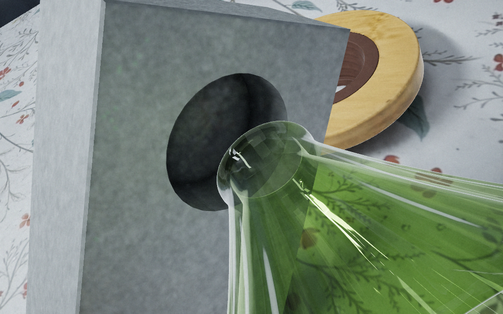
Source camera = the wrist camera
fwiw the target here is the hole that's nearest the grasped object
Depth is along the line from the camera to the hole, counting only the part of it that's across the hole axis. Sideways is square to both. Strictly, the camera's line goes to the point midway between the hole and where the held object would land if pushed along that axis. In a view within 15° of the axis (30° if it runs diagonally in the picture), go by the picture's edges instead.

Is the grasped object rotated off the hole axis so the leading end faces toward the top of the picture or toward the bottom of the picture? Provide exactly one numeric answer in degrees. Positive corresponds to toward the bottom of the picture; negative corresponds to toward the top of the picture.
-15

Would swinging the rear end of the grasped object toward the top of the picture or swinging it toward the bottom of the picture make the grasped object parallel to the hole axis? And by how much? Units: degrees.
Up, 15°

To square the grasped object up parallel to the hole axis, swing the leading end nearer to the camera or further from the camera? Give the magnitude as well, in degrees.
Nearer, 2°

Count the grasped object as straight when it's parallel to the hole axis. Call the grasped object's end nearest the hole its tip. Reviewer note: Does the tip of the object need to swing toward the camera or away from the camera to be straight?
The tip needs to swing 2° toward the camera.

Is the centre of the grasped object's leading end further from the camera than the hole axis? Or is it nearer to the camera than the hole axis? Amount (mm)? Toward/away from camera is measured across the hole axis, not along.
Further, 9.6 mm

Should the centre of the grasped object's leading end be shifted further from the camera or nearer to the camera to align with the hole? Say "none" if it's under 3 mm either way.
Nearer

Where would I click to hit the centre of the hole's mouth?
(231, 145)

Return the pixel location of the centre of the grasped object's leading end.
(265, 164)

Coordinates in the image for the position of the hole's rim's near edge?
(179, 113)

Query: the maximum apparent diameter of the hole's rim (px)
147 px

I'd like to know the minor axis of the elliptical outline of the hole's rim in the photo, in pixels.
110 px

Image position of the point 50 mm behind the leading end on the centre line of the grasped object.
(366, 299)

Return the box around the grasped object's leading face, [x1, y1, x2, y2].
[214, 118, 312, 206]

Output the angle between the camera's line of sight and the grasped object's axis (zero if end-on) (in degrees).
46°

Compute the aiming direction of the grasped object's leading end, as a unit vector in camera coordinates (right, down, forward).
[-0.42, -0.57, 0.71]

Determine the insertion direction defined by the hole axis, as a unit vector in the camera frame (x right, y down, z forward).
[-0.60, -0.37, 0.71]

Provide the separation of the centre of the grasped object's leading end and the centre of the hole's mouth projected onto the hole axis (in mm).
5.6 mm

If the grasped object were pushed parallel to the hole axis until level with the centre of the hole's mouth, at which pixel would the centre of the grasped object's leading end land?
(253, 157)

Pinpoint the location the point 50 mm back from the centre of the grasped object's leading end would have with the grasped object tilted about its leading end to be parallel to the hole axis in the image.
(408, 252)
